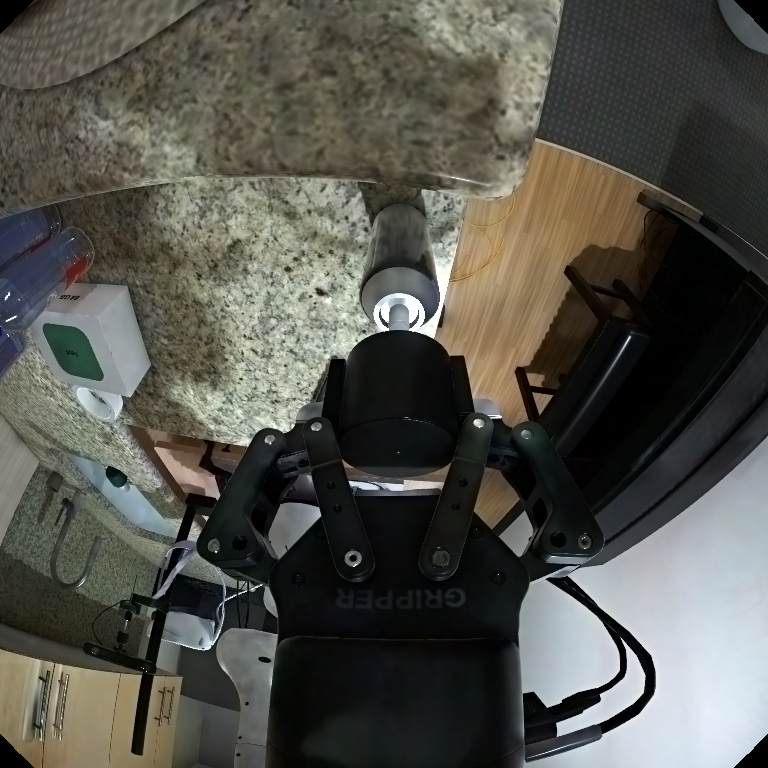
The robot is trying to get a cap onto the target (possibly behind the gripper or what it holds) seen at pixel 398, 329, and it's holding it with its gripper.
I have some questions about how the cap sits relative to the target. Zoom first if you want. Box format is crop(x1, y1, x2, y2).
crop(260, 280, 450, 470)
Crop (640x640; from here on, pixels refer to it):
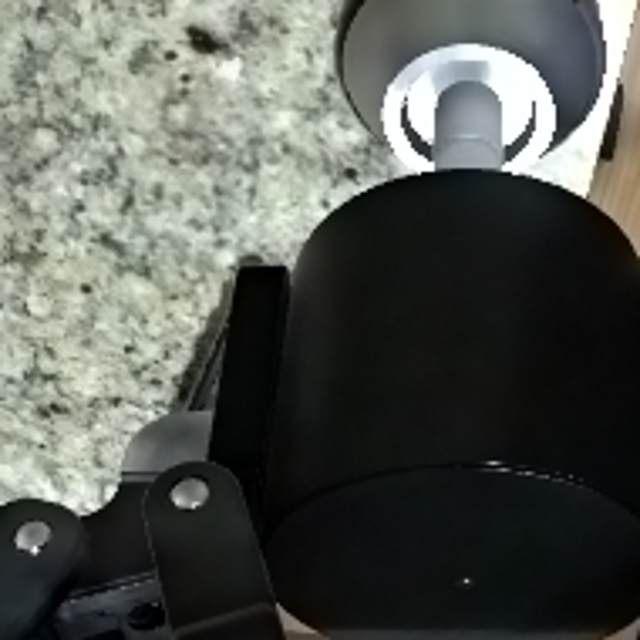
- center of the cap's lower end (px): [468, 298]
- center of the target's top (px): [467, 165]
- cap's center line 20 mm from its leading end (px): [466, 408]
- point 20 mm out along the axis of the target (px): [466, 242]
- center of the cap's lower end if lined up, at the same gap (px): [465, 296]
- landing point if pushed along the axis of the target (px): [470, 167]
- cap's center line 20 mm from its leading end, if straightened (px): [466, 399]

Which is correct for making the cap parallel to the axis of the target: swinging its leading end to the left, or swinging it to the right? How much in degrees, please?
0.1 degrees right

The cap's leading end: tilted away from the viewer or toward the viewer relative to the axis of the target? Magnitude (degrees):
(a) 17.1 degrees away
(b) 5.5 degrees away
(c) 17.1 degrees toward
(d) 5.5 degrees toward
d

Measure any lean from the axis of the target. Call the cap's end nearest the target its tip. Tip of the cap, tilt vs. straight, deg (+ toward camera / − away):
5.5°
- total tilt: 5.5 degrees
